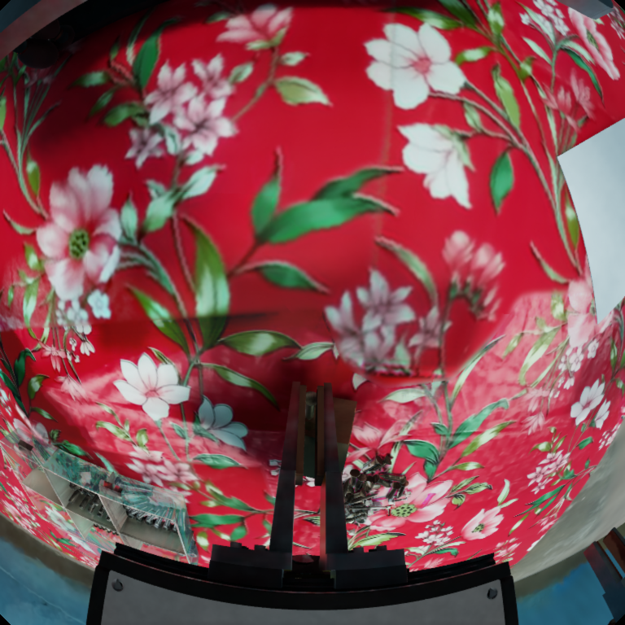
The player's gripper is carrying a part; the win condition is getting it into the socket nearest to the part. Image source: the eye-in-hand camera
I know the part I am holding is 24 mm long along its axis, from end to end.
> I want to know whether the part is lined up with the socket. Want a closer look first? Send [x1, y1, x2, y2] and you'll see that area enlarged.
[250, 350, 350, 450]
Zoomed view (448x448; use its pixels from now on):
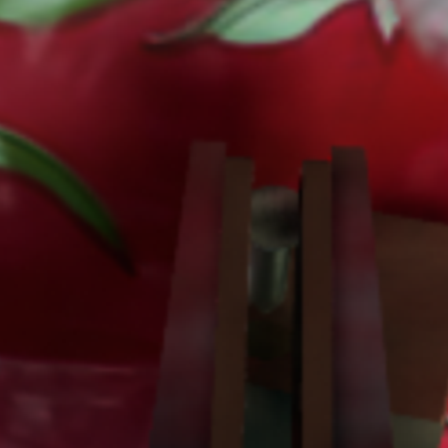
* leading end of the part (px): [264, 312]
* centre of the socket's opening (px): [263, 339]
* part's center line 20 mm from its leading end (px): [272, 234]
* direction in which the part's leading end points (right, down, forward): [-0.05, 0.73, 0.68]
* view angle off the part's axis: 26.5°
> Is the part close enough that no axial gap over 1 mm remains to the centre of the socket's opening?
yes
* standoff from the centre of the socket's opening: 0.5 mm
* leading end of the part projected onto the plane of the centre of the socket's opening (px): [264, 315]
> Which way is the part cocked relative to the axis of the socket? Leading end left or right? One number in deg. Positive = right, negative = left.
+0.2
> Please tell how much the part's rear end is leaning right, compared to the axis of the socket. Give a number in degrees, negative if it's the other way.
-0.2
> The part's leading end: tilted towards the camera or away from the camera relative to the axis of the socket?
away
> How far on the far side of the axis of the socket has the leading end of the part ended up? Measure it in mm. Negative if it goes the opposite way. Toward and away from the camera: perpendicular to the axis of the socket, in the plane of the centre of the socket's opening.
+4.8
